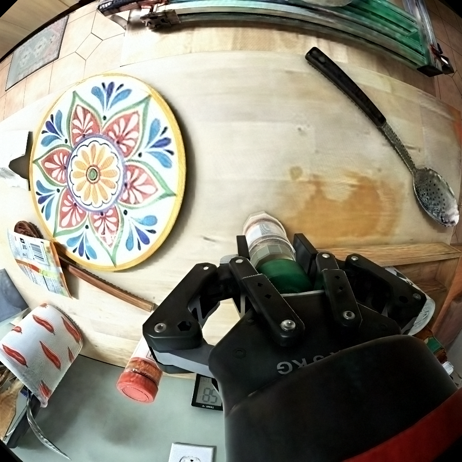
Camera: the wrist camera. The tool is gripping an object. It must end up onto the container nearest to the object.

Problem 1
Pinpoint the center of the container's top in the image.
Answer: [275, 274]
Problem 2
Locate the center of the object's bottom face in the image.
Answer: [277, 282]
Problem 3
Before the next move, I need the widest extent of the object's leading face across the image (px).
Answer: 58 px
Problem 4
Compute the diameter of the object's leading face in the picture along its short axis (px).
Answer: 43 px
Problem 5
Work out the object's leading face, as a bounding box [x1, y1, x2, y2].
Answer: [248, 258, 305, 303]
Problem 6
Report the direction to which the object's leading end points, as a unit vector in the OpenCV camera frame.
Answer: [-0.01, -0.44, 0.90]
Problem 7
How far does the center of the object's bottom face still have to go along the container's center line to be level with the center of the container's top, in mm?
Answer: 9 mm
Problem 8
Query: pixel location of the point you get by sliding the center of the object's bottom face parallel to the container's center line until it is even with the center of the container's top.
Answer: [276, 276]
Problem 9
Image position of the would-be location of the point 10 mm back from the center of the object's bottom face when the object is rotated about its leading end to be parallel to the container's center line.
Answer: [280, 290]
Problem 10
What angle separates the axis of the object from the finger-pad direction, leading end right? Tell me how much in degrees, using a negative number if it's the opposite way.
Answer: +1
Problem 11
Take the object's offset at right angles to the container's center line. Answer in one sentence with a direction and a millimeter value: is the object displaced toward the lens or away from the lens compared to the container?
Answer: It is displaced 2 mm away from the lens.
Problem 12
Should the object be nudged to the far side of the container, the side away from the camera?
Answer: No
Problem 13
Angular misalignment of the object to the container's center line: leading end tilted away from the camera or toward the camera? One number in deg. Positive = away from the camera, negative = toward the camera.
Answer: -9
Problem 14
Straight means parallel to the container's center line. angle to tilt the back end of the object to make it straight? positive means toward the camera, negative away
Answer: +9°
